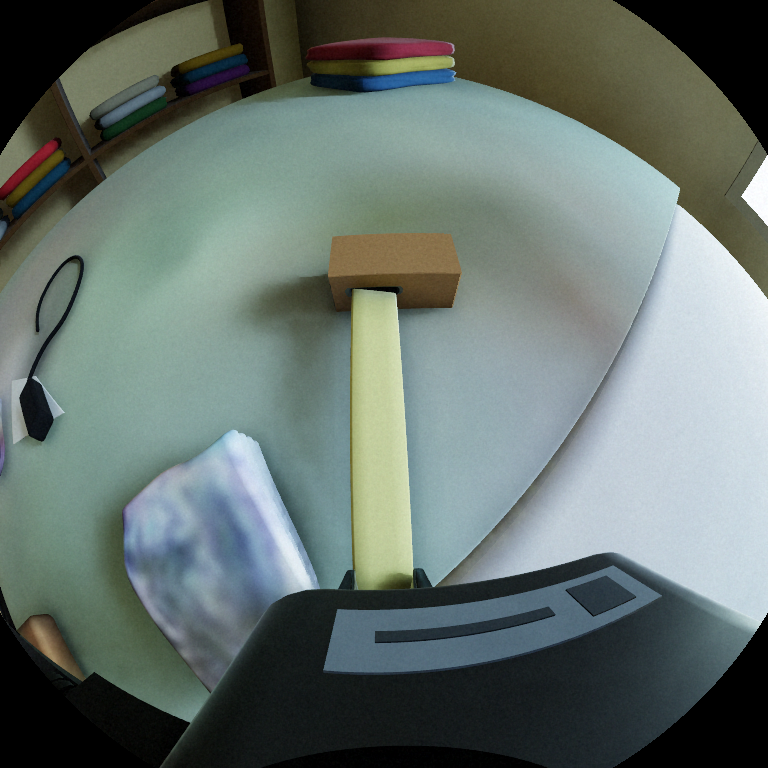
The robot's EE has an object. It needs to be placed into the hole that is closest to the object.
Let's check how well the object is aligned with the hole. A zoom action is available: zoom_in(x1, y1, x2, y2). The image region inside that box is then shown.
zoom_in(280, 260, 450, 430)
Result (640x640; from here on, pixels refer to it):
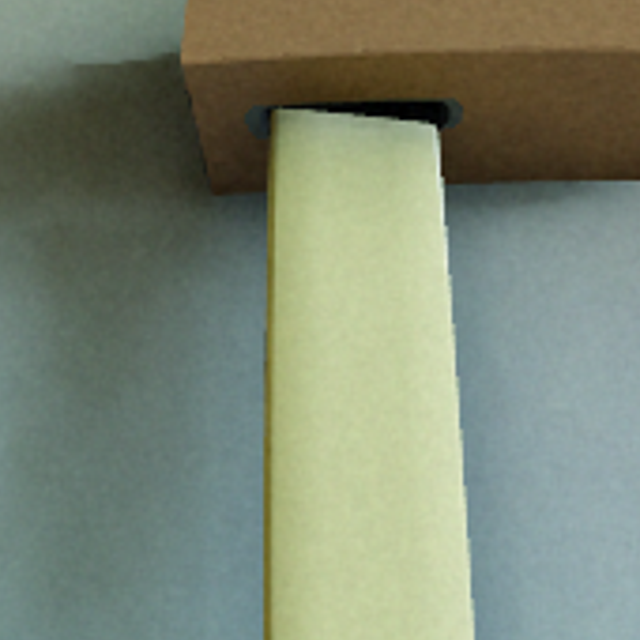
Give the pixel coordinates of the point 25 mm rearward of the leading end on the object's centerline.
(358, 252)
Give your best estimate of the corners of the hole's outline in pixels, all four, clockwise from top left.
(256, 107), (450, 99), (449, 129), (261, 136)
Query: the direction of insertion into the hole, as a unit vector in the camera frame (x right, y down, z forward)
[-0.04, -0.91, 0.41]
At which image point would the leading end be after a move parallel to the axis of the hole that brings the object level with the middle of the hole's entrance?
(354, 110)
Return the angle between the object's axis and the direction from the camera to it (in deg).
49
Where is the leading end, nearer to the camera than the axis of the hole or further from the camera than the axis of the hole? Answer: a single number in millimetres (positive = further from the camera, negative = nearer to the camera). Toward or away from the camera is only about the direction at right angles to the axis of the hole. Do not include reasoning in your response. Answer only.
-2
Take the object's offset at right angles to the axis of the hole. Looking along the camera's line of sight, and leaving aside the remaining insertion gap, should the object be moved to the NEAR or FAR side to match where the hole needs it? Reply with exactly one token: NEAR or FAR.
FAR
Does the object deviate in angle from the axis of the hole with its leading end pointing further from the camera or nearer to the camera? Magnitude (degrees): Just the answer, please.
0°
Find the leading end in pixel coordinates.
(354, 121)
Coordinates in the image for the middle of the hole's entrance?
(354, 117)
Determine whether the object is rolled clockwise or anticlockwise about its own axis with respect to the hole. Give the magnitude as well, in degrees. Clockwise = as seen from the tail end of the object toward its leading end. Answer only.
12° clockwise
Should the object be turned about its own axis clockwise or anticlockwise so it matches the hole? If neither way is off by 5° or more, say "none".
anticlockwise
